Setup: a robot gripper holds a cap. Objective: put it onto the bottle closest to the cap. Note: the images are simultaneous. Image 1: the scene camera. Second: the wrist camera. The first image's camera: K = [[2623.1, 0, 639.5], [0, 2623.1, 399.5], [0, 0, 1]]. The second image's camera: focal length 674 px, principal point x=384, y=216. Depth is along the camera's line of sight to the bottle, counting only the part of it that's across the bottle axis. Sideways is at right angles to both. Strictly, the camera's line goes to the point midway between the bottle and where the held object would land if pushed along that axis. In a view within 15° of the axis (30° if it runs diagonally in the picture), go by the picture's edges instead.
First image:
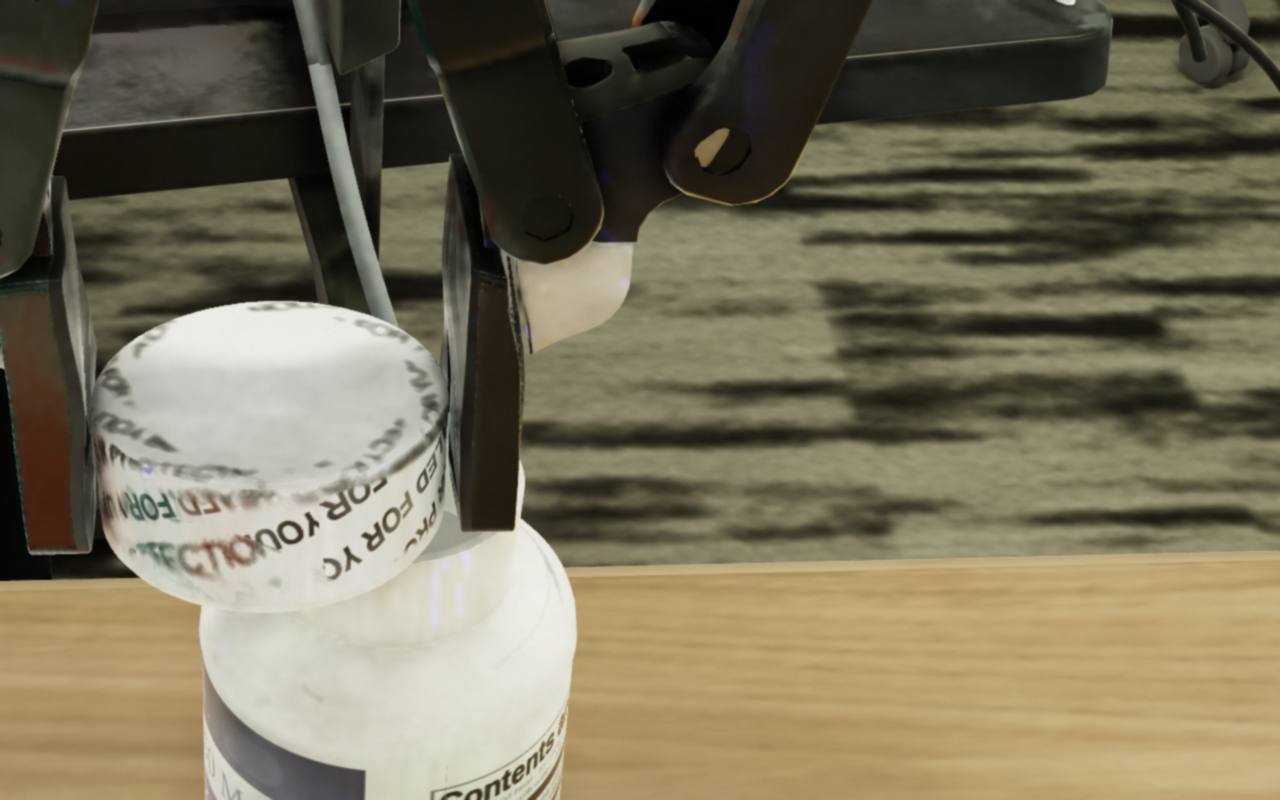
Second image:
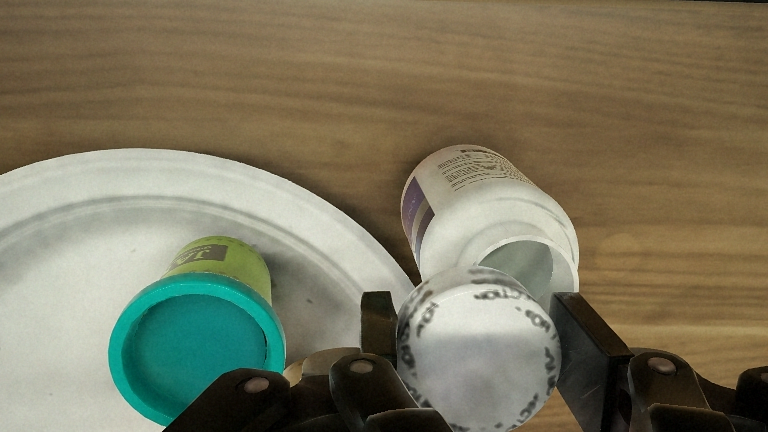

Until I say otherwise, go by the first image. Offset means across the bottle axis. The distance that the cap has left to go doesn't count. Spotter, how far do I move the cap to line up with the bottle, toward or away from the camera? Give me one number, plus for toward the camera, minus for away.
-11 mm

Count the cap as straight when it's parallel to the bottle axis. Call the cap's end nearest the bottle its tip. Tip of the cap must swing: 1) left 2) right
1

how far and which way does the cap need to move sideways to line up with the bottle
14 mm right

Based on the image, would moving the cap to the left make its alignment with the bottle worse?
Yes

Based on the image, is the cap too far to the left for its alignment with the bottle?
Yes

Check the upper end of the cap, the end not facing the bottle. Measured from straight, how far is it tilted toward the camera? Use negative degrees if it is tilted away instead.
-5°

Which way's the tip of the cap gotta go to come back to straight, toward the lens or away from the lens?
Away
